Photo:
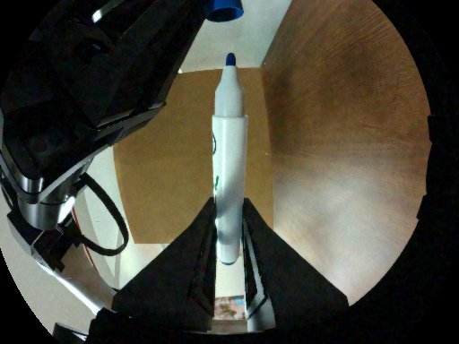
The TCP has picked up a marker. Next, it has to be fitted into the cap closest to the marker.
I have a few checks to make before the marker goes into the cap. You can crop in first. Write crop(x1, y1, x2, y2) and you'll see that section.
crop(170, 0, 320, 150)
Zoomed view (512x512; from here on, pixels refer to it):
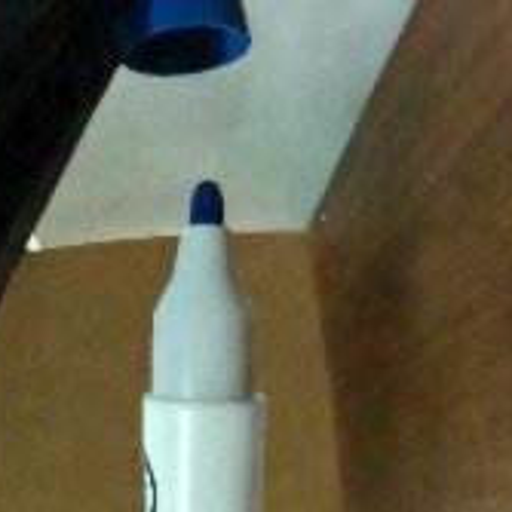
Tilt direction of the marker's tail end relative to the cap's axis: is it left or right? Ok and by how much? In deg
Left, 9 degrees
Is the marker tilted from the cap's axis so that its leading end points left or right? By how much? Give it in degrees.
Right, 9 degrees
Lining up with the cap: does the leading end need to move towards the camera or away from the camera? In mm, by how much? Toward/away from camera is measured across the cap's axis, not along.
Towards, 3.7 mm
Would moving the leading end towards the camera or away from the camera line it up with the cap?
Towards
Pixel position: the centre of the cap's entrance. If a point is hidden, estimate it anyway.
(186, 51)
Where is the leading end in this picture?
(207, 179)
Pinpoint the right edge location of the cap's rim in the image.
(243, 44)
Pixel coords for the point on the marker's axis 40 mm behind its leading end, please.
(202, 487)
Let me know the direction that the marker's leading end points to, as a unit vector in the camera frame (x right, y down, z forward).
[0.01, -0.89, -0.45]
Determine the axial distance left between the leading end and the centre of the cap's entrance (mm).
16.9 mm
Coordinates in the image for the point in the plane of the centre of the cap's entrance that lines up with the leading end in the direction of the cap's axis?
(186, 63)
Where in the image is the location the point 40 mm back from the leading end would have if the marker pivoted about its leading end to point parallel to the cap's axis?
(251, 484)
